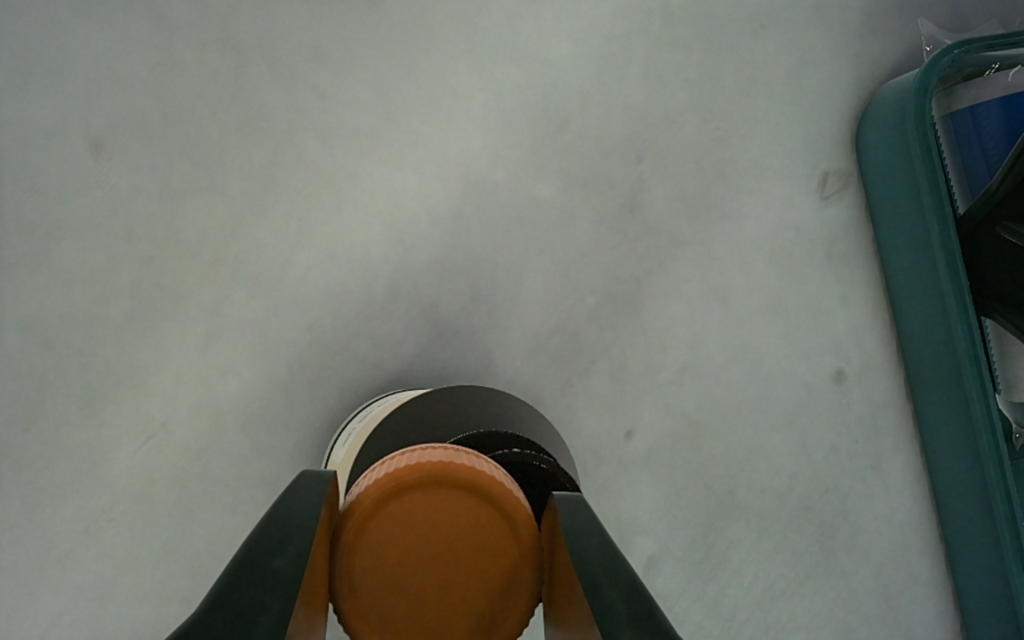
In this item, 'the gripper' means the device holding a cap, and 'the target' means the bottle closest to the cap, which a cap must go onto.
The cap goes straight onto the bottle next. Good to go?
No. Tilt the cap's tail end 10.2 deg right and 4.1 deg up in the image, pivoting on its leading end. Shift the cap 0.013 m right and 0.001 m up in the image. Then push it straight on.
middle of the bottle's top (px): [516, 529]
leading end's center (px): [435, 544]
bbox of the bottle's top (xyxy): [439, 450, 590, 609]
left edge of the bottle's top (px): [438, 532]
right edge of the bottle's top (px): [591, 527]
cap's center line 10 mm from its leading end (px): [435, 560]
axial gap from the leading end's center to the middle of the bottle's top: 0.005 m
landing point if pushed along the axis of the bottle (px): [429, 540]
